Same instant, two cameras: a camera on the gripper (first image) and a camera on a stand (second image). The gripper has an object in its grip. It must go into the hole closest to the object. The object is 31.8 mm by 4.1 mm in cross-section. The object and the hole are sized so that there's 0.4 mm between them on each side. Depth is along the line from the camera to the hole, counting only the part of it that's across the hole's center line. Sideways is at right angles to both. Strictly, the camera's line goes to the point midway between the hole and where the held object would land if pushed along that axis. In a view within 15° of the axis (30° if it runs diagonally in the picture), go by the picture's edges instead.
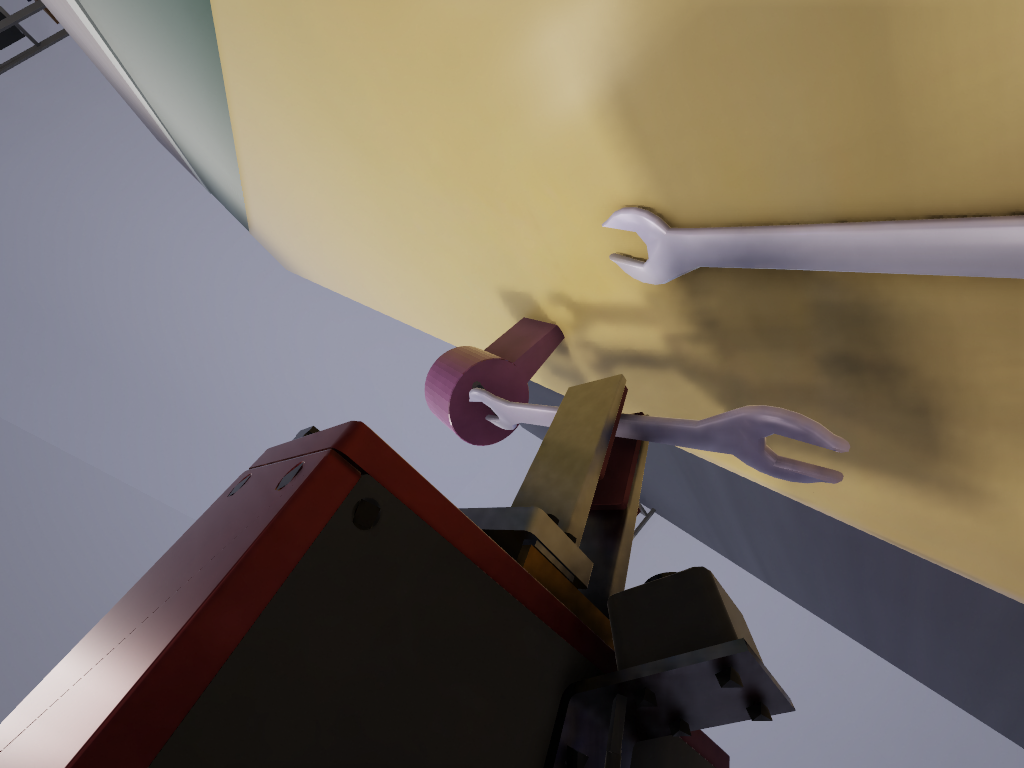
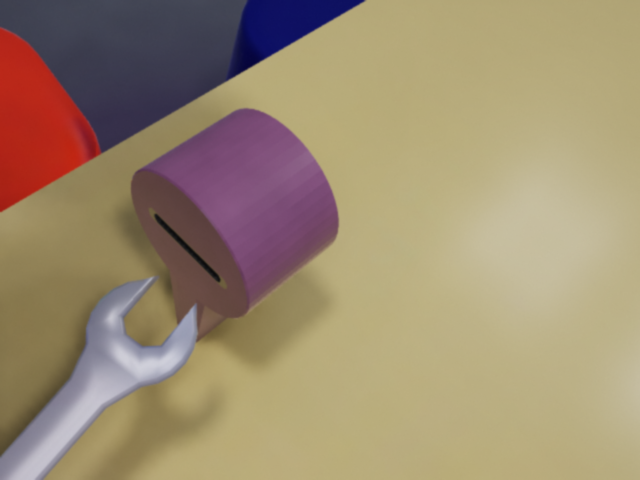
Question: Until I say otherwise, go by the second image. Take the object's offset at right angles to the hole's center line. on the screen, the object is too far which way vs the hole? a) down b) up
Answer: a
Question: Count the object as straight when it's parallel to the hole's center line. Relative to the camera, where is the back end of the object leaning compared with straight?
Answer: Away from the camera
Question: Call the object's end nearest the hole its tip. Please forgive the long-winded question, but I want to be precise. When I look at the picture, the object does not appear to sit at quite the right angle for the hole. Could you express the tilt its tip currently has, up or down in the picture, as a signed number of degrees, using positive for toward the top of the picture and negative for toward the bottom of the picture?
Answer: +12°
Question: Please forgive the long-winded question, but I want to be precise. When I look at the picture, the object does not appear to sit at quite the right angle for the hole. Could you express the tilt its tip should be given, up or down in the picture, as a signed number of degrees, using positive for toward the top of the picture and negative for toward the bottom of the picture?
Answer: -12°
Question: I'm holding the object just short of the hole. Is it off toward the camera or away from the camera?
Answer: It's off toward the camera.
